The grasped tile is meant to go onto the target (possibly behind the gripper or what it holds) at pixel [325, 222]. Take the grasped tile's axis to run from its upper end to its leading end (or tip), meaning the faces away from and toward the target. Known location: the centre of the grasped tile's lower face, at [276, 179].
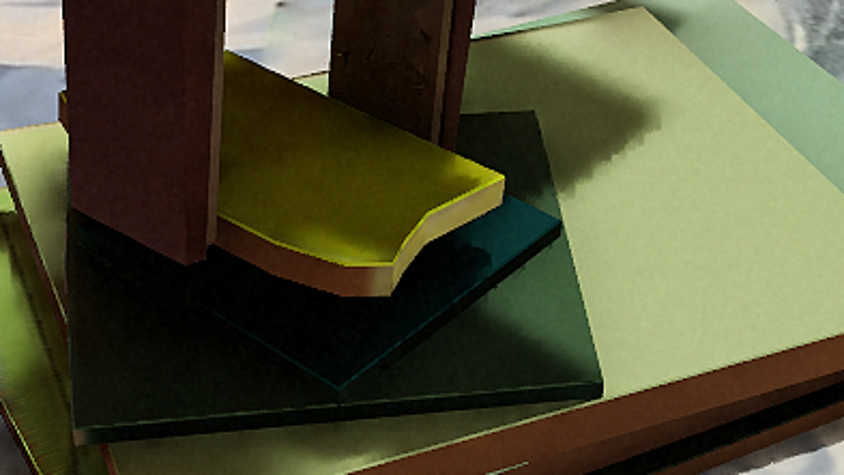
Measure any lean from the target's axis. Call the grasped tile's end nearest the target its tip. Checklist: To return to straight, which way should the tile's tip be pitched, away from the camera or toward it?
The tip should be pitched 11.8° away from the camera.
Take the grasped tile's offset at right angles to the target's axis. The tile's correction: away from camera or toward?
Away from the camera.
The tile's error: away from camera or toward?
Toward the camera.
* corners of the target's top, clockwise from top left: [73, 225], [314, 87], [563, 220], [337, 392]
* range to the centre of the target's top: 26.5 cm
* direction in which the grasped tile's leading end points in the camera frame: [-0.17, 0.90, 0.39]
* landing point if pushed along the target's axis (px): [280, 242]
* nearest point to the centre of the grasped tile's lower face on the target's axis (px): [323, 160]
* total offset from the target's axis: 8.3 mm
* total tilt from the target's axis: 13.6 degrees
